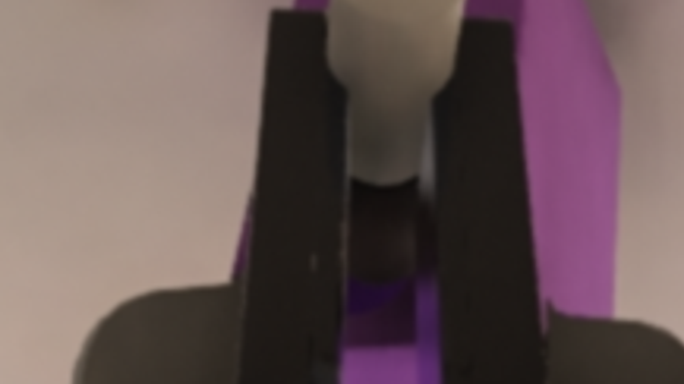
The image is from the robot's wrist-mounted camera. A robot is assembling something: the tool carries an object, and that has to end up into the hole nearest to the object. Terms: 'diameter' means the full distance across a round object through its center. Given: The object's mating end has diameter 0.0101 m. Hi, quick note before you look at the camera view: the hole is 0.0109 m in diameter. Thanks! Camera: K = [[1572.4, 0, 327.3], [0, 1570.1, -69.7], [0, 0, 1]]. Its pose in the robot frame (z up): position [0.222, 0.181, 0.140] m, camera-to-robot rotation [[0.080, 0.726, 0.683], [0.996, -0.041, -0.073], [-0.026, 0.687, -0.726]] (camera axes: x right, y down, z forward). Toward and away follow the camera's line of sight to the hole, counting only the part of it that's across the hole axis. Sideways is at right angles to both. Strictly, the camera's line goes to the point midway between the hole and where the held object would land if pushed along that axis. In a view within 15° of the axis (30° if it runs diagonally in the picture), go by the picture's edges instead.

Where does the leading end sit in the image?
(378, 240)

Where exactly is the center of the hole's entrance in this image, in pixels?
(360, 266)

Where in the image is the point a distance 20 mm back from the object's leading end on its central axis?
(381, 135)

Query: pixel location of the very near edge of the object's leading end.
(402, 284)

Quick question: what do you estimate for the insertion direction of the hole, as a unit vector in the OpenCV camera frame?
[0.37, 0.68, 0.63]

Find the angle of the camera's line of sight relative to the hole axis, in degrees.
40

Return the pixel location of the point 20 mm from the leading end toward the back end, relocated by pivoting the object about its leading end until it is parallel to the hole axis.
(298, 112)

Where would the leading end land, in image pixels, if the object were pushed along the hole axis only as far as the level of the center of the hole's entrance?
(390, 259)

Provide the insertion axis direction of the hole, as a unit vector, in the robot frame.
[0.96, 0.29, 0.00]

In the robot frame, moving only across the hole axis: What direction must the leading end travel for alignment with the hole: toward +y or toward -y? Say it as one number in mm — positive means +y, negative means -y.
-3.0

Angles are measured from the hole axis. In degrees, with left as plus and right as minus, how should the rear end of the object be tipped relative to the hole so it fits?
+14°

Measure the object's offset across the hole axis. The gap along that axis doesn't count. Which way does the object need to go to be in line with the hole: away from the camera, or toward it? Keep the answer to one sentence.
It needs to go away from the camera.

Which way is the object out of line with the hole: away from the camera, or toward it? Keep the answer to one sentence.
It is out of line toward the camera.

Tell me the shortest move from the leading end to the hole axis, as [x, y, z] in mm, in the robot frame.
[0.9, -3.0, 0.1]

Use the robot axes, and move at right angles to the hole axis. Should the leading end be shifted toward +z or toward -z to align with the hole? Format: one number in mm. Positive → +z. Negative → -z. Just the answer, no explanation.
0.1

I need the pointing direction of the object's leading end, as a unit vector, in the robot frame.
[0.98, -0.07, -0.17]

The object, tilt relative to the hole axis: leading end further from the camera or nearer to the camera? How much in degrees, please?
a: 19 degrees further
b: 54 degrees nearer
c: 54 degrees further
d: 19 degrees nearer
a

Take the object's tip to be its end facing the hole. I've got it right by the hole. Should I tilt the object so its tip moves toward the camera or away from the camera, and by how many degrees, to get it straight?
Tip toward the camera, 19°
